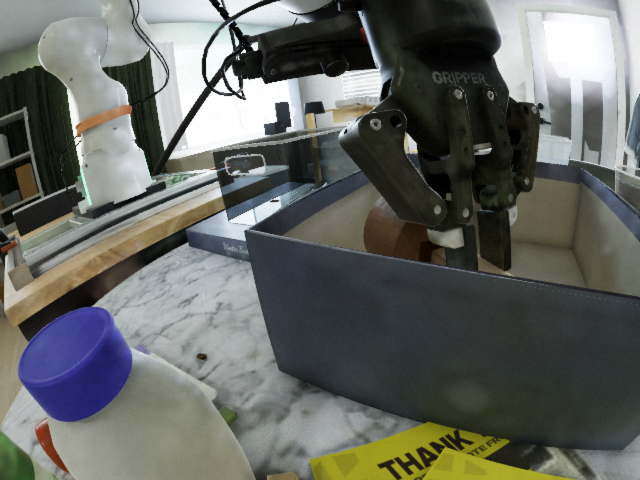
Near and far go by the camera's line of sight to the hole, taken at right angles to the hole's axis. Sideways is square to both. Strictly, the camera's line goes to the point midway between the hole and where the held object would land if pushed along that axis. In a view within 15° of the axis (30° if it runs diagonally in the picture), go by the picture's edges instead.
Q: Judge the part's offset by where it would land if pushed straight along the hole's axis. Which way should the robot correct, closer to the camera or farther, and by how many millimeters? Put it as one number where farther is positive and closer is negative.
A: -7.9 mm
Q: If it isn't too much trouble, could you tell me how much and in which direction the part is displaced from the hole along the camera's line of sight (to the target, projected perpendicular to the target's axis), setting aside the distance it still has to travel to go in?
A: 7.9 mm away from the camera
